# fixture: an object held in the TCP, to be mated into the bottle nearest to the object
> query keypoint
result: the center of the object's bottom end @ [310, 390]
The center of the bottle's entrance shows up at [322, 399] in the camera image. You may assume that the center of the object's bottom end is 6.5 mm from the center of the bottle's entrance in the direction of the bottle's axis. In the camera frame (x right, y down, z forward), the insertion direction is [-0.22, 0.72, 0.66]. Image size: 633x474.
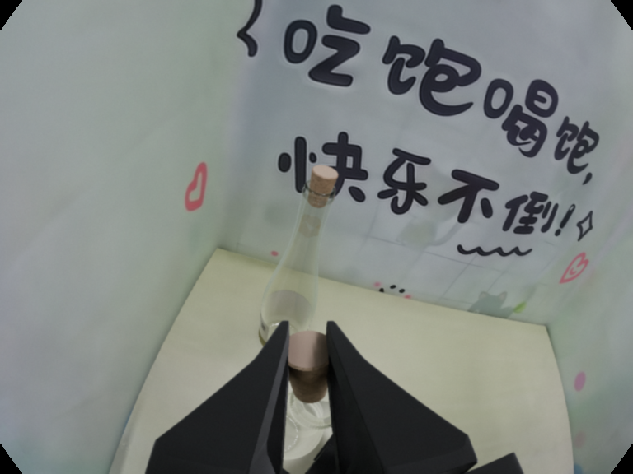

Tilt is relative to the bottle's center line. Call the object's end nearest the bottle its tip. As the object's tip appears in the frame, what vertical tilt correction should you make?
Tip tilted up
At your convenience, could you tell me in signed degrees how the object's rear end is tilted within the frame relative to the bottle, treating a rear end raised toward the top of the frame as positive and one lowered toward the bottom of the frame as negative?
+19°
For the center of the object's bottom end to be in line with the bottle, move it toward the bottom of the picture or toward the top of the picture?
down
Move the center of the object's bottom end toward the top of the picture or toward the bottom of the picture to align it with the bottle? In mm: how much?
down, 3 mm
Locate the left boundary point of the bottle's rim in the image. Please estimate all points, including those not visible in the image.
[301, 398]
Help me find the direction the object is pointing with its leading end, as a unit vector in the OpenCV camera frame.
[0.01, 0.91, 0.41]
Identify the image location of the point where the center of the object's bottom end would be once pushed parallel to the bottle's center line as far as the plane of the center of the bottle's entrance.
[307, 392]
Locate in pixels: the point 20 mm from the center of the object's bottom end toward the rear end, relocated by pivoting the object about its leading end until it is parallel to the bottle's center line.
[319, 380]
